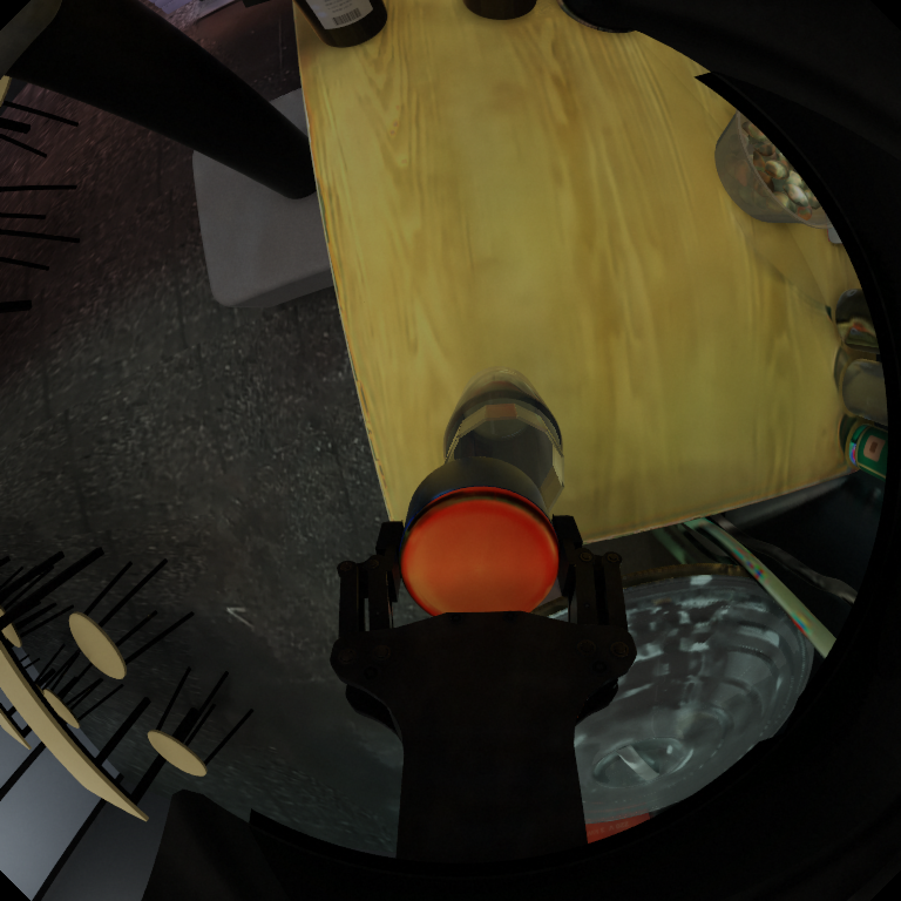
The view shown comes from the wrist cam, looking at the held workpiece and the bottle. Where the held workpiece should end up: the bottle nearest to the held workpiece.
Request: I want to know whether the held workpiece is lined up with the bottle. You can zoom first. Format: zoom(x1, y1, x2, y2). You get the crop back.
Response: zoom(340, 320, 660, 640)
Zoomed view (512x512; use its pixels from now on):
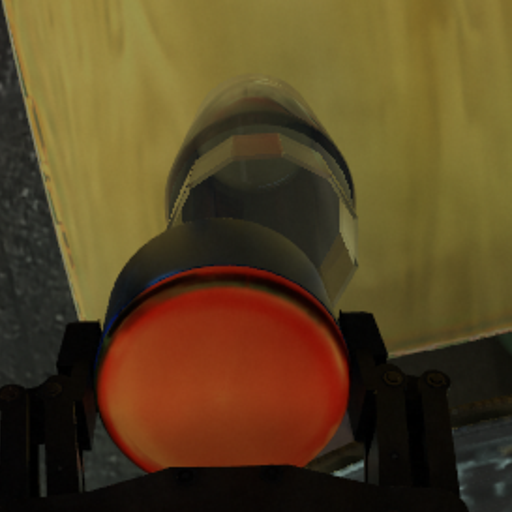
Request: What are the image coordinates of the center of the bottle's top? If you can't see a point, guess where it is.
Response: (263, 248)
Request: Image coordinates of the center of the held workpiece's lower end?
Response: (218, 323)
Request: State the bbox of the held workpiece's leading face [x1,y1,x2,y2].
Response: [108, 216, 327, 416]
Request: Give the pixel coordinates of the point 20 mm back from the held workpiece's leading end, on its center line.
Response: (220, 355)
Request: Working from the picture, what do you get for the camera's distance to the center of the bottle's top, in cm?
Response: 19.4 cm
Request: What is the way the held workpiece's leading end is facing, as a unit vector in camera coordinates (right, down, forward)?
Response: [0.03, -0.25, 0.97]
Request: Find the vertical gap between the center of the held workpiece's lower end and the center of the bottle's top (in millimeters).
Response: 9.1 mm
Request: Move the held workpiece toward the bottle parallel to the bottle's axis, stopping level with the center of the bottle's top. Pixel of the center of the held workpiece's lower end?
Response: (219, 309)
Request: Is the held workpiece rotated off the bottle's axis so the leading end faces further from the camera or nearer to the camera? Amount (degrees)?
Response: further, 2°
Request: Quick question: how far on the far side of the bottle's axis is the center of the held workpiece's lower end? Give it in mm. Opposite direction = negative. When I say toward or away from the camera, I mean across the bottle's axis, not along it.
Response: 19.5
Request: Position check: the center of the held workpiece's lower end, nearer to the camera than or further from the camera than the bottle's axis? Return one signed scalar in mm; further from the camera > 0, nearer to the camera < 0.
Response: 19.5
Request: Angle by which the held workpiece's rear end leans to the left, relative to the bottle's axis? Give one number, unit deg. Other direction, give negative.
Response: -4
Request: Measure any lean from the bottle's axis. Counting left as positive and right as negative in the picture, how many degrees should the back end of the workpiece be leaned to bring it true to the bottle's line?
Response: 4°
